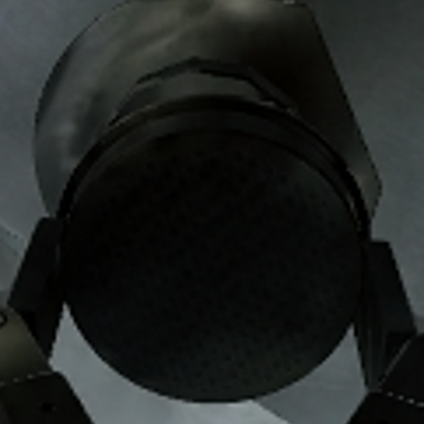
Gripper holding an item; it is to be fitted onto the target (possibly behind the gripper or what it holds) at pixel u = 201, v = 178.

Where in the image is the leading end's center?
(212, 245)

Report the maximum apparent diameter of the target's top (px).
227 px

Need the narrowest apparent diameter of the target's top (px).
211 px

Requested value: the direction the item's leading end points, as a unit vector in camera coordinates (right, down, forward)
[-0.06, -0.22, 0.97]

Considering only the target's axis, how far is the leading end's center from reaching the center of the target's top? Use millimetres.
Unclear at this size: roughly 36 to 61 mm. A closer look would settle it.

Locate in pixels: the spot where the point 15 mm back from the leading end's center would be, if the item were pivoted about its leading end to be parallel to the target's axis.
(207, 270)

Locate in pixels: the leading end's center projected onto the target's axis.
(185, 228)

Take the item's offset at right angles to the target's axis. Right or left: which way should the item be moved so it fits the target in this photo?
left
